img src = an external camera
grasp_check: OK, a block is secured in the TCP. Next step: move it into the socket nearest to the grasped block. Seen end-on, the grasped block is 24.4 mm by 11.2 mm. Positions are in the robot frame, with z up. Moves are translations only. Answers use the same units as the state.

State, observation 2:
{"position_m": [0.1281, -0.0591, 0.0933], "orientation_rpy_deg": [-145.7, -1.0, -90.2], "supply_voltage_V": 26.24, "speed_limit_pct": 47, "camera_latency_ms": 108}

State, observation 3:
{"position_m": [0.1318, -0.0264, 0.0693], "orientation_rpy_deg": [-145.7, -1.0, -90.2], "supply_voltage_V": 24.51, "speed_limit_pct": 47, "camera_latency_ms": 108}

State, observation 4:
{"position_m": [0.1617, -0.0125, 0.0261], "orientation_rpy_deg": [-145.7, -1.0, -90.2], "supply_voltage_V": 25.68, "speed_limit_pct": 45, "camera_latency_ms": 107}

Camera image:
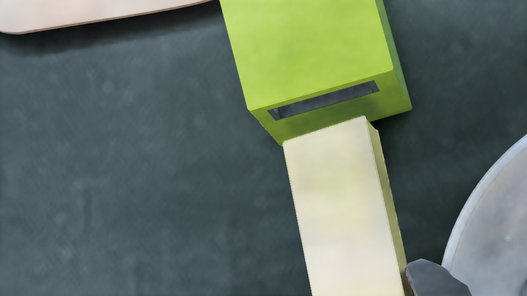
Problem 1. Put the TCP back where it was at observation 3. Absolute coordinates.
[0.1318, -0.0264, 0.0693]
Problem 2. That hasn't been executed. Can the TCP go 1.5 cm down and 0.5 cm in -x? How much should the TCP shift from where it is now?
[-0.0050, 0.0000, -0.0150]
